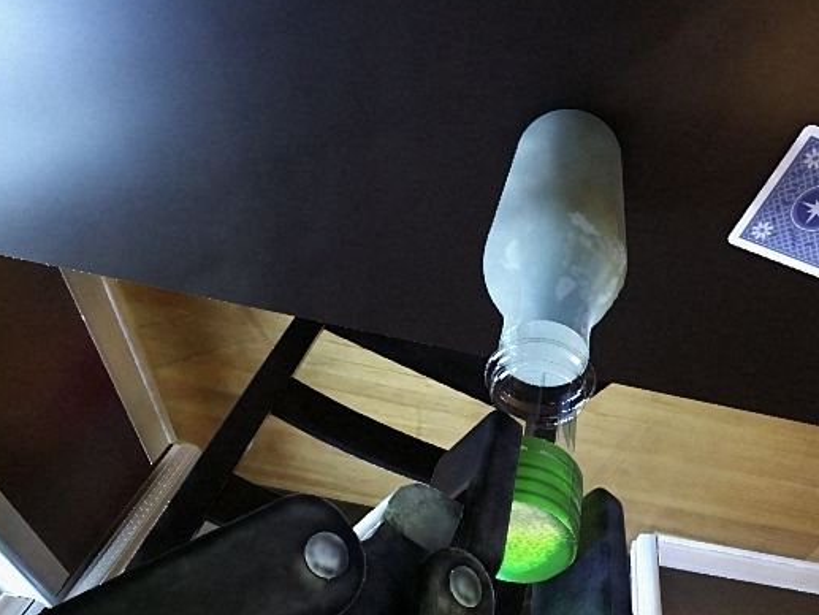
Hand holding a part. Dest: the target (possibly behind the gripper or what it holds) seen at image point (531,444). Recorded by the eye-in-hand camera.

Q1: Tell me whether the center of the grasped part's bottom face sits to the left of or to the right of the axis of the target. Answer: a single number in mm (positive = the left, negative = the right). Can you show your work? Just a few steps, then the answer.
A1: Leading end at (526, 477), target at (531, 444)
Gap along the axis ≈ 8.3 mm
Pushed straight on, it lands at (530, 446)
Its miss has a component of 1.2 px to the left
Scale that way ≈ 4.25 px/mm
Offset = 1.2 / 4.25 = 0.3 mm
Final answer: +0.3

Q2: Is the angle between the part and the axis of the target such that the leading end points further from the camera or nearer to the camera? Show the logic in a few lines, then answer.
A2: Leading end at (526, 477)
10 mm back along its center line: (519, 514)
If it were straight, that would be at (520, 518)
The difference has a component of 3.5 px nearer to the camera
At about 2.53 px/mm, that's 3.5 / 2.53 = 1.4 mm
Its back end leans asin(1.4 / 10) = 8° that way, so its leading end points further from the camera
Final answer: Further
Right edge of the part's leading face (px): (583, 486)
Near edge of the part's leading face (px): (531, 435)
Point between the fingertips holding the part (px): (532, 478)
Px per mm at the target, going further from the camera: 2.6
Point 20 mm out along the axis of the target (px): (521, 524)
